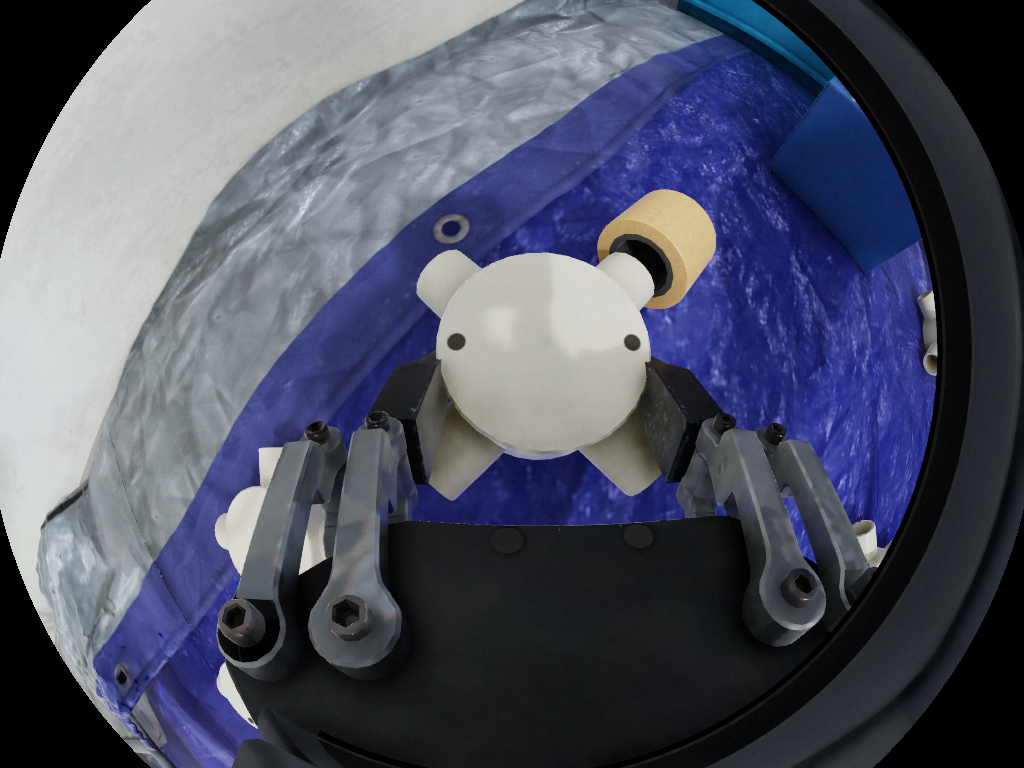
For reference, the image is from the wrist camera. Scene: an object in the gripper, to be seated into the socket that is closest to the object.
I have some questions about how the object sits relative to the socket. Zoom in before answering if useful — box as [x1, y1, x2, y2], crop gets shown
[480, 200, 710, 430]
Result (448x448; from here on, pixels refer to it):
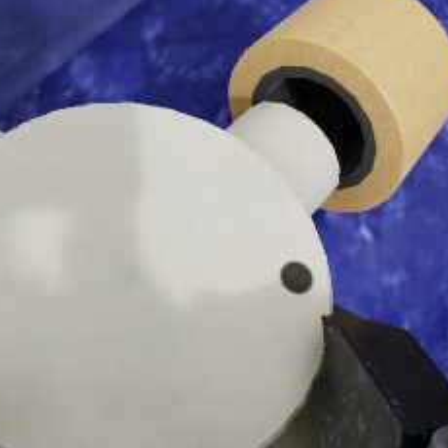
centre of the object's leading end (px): (292, 149)
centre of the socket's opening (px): (311, 129)
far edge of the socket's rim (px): (284, 158)
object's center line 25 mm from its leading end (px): (220, 220)
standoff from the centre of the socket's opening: 7.0 mm
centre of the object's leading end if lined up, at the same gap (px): (296, 146)
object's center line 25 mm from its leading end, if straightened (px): (227, 216)
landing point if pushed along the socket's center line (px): (307, 133)
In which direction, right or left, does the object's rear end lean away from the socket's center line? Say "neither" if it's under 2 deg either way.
neither
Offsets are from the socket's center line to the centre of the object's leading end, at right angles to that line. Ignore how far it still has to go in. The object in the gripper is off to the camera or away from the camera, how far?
Away from the camera, 1.6 mm.
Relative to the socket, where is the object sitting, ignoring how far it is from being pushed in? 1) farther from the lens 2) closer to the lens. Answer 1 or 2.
1
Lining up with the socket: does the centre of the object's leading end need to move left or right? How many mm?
0.1 mm right
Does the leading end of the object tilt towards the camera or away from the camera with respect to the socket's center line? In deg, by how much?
7 deg towards
